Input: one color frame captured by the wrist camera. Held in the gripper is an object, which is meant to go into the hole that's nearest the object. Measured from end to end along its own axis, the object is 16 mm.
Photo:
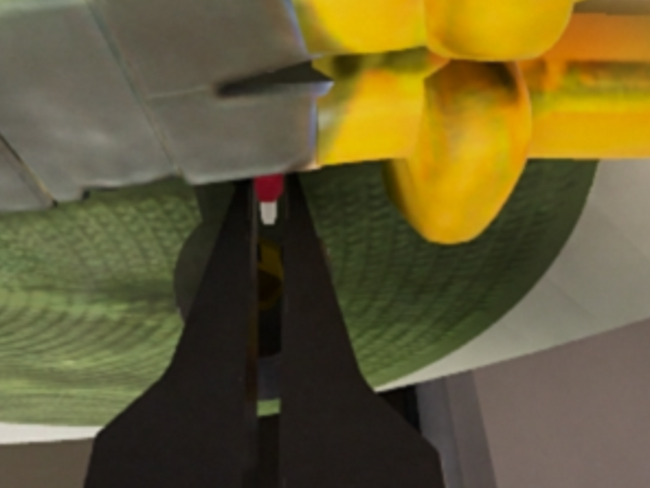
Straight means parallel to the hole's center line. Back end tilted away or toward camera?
toward

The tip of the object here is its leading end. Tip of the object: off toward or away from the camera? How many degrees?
Away, 4°

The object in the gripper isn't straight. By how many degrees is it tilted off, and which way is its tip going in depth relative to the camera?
4°, tip away from the camera

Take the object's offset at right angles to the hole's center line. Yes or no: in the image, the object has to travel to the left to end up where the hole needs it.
Yes

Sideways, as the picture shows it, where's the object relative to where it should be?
Too far right

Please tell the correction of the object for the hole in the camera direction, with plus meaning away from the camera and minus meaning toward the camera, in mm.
-6.8 mm
